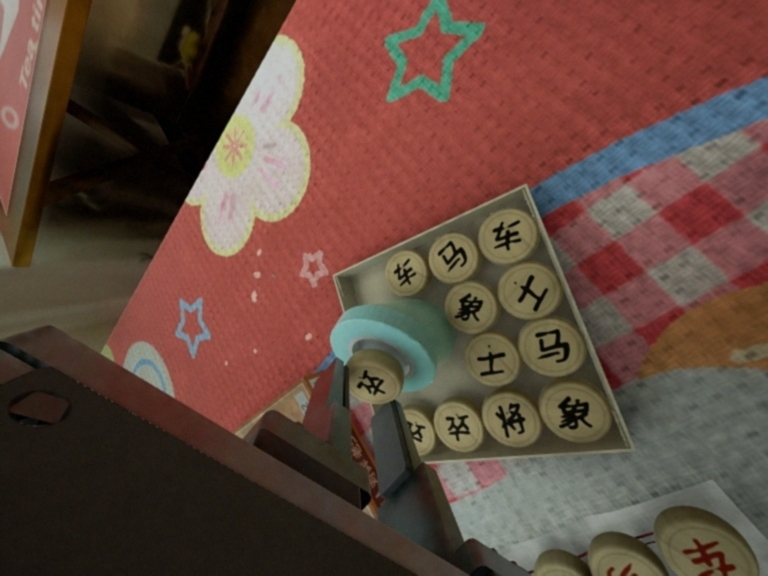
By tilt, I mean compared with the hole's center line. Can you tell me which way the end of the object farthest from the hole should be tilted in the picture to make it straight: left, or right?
Left
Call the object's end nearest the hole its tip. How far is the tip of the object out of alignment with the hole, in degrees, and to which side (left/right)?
6 degrees, left
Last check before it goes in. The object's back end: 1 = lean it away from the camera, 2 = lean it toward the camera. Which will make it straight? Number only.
1
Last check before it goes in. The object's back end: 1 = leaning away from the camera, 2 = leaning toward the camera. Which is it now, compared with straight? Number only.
2
